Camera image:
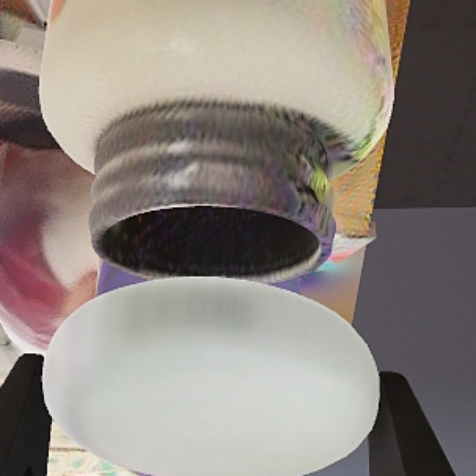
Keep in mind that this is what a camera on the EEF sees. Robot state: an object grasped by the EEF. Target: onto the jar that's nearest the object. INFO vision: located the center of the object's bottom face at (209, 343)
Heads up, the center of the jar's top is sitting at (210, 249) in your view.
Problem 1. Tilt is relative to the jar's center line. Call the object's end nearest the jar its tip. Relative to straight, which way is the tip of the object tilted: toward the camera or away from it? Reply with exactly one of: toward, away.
away

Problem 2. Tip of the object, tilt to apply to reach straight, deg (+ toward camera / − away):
12°

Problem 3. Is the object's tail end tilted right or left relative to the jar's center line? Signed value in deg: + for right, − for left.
-1

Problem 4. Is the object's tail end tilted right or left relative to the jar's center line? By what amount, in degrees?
left, 1°

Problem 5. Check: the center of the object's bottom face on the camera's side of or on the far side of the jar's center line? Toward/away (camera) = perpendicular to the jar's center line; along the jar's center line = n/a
camera's side
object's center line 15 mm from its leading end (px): (206, 438)
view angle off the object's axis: 64°
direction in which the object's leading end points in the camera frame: [0.08, -0.76, 0.64]
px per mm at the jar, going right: 5.1
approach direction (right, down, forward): [0.05, -0.88, 0.47]
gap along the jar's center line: 24.6 mm
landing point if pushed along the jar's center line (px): (212, 201)
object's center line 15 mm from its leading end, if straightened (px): (207, 443)
